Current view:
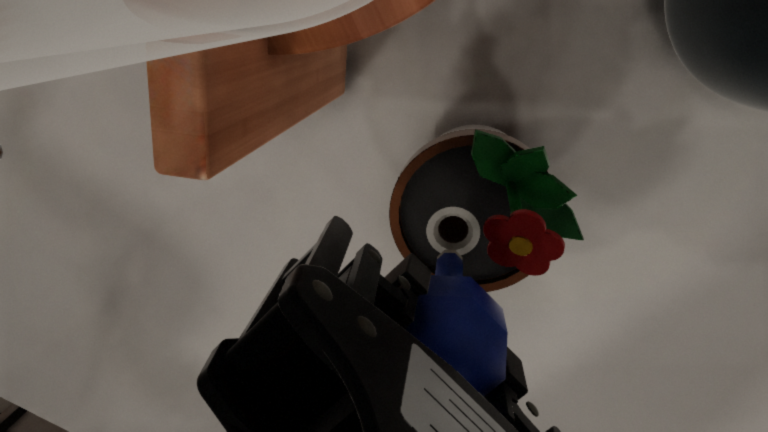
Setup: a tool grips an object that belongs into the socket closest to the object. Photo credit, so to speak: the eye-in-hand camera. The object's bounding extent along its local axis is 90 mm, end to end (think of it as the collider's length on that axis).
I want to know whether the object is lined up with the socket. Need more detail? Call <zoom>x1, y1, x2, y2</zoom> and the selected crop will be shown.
<zoom>370, 210, 500, 340</zoom>
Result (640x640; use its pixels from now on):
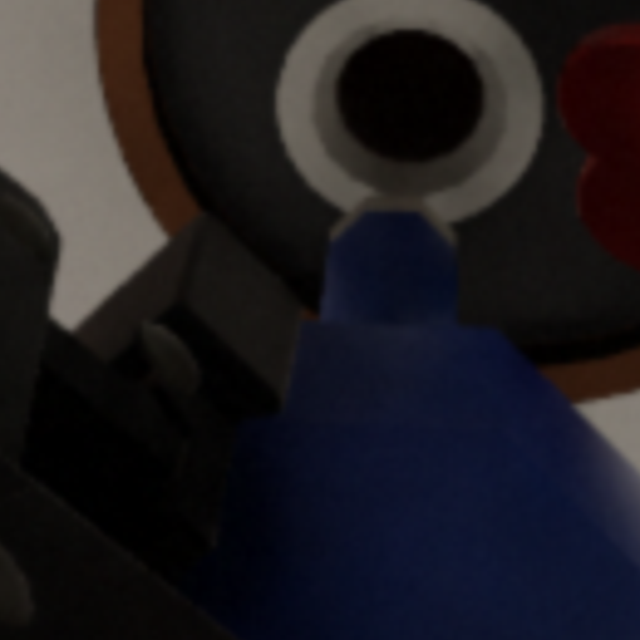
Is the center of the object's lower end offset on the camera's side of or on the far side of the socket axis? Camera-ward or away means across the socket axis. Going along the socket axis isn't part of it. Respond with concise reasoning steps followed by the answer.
Leading end at (392, 244), socket at (409, 107)
Gap along the axis ≈ 6.2 mm
Pushed straight in, it lands at (395, 212)
Its miss has a component of 105.6 px away from the camera
Scale that way ≈ 10.91 px/mm
Offset = 105.6 / 10.91 = 9.7 mm
Final answer: Far side
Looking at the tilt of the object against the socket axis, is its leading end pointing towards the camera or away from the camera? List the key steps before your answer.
If it were straight, the object would be seen about 26° from end-on
It's seen about 18° from end-on
Its rear end leans 26 - 18 = 8° towards the camera, so its leading end points away from the camera
Final answer: Away
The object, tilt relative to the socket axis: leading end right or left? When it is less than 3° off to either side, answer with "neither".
neither
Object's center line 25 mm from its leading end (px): (387, 346)
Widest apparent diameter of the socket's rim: 183 px
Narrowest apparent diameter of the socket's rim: 166 px
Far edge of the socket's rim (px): (401, 190)
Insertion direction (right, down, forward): [0.15, -0.36, 0.92]
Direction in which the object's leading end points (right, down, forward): [0.13, -0.23, 0.97]
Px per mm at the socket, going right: 12.1
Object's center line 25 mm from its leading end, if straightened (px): (379, 390)
